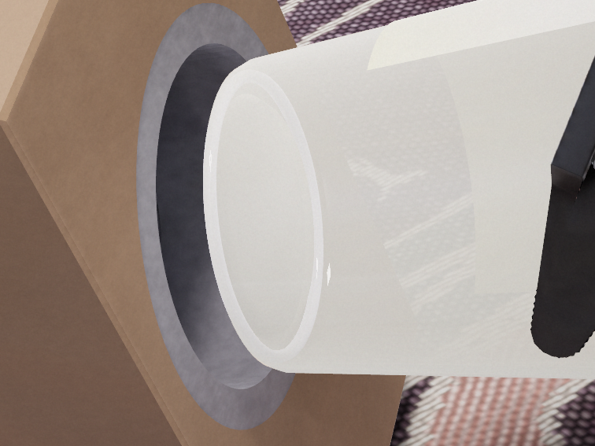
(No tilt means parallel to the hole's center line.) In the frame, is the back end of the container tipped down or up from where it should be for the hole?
up
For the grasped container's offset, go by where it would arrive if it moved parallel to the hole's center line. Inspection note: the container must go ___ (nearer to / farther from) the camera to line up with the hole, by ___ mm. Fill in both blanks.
Nearer to, 2.6 mm
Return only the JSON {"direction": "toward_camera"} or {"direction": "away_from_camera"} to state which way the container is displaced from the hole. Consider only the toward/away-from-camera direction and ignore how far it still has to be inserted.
{"direction": "away_from_camera"}
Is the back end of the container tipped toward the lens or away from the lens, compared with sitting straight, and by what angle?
Away from the lens, 2.3°
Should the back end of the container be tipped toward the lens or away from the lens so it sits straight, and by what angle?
Toward the lens, 2.3°
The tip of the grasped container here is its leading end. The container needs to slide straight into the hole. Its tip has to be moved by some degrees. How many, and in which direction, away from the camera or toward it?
2.3 degrees, away from the camera.
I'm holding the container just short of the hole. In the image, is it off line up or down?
down
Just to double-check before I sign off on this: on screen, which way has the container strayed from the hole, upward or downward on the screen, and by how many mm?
Downward, 1.5 mm
